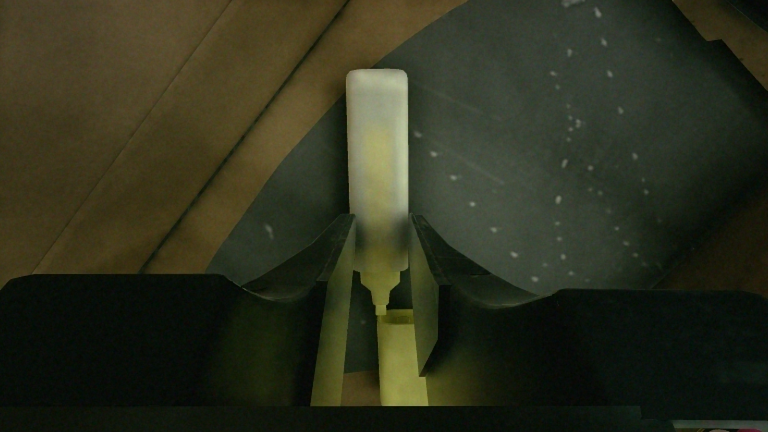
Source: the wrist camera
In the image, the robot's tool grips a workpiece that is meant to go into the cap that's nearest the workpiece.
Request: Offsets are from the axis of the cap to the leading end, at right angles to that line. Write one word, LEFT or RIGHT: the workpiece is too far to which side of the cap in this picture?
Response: LEFT
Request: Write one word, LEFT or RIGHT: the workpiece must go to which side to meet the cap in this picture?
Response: RIGHT
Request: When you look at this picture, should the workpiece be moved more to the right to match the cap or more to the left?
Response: right
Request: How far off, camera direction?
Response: 2.3 mm too close to the camera.
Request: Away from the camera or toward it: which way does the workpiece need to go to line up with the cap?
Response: away
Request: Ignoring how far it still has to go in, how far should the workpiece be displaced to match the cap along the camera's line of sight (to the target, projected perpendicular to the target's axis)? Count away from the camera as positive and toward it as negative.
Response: +2.3 mm
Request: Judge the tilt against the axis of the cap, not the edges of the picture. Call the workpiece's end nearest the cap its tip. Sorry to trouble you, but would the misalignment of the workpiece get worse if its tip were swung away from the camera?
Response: Yes
